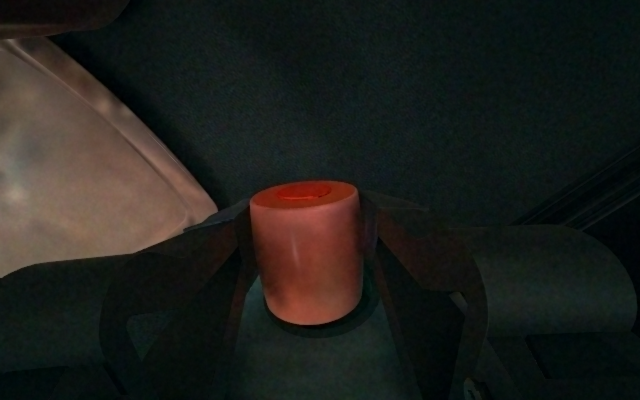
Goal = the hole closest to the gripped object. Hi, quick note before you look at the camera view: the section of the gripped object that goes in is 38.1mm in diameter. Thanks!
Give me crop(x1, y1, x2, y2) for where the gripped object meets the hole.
crop(160, 120, 440, 400)
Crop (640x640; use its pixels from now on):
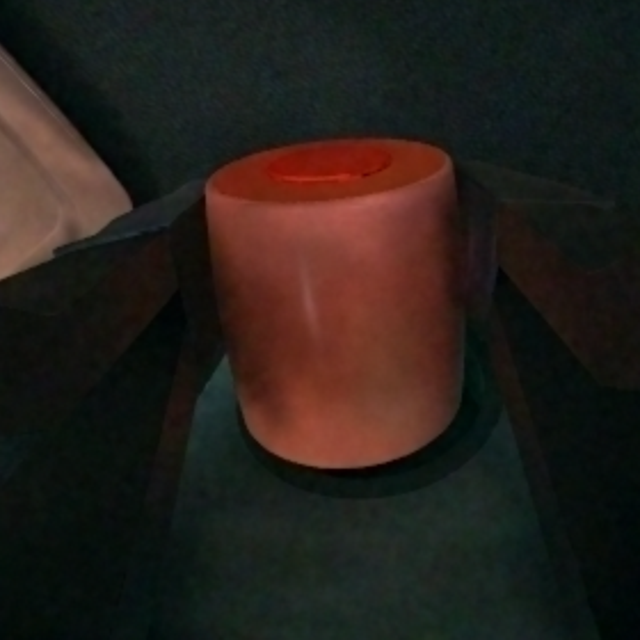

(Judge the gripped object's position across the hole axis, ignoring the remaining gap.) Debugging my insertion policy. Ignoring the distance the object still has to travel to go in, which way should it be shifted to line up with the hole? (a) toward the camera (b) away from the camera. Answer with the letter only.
b

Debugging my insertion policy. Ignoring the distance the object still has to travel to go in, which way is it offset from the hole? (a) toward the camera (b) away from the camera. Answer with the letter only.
a

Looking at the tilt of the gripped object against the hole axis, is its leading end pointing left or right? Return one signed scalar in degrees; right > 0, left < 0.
-1

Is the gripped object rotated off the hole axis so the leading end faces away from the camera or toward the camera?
toward

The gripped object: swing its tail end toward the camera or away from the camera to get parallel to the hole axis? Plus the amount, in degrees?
10° toward

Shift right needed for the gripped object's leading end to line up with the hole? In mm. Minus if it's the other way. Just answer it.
+3.1

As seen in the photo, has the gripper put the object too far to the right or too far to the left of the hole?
It has put it too far to the left.

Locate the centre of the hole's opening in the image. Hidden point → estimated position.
[369, 382]

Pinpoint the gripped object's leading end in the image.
[353, 395]

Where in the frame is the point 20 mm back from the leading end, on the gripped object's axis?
[341, 285]

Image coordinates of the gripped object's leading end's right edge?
[460, 382]

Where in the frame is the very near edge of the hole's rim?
[383, 477]

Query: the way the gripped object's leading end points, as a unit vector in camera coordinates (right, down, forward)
[0.08, 0.96, 0.28]

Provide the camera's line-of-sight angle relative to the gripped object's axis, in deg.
56

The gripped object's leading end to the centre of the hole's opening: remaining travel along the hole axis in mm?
5.9 mm

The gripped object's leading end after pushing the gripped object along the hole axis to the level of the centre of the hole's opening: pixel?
[356, 420]

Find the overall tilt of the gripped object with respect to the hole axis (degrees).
10
